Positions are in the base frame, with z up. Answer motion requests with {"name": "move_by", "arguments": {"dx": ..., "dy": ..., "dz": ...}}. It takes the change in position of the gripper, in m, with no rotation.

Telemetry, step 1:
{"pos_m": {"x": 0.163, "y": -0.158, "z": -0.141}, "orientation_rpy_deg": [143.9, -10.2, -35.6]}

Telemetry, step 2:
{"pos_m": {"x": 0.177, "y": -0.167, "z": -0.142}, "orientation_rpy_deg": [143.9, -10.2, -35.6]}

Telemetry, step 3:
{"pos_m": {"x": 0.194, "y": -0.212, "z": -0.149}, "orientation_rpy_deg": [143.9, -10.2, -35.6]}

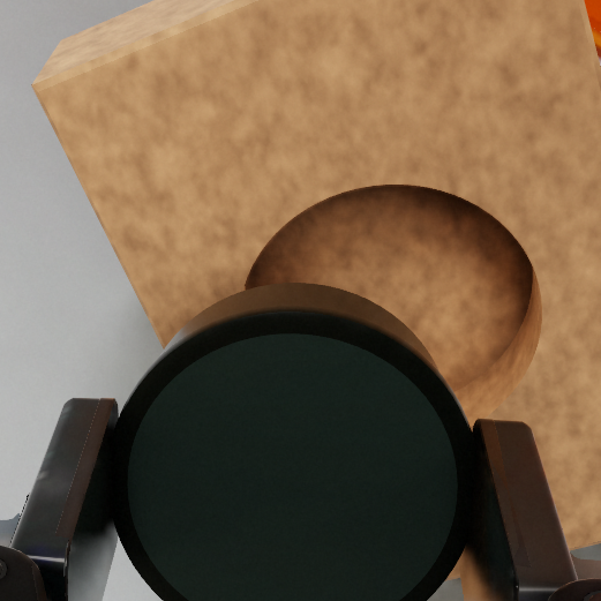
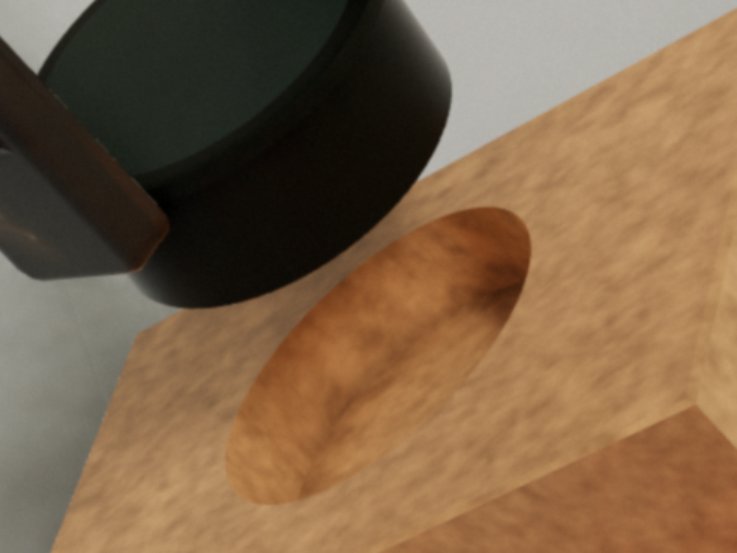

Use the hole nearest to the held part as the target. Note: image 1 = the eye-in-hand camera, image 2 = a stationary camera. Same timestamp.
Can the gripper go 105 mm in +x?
{"name": "move_by", "arguments": {"dx": 0.105, "dy": 0.000, "dz": 0.000}}
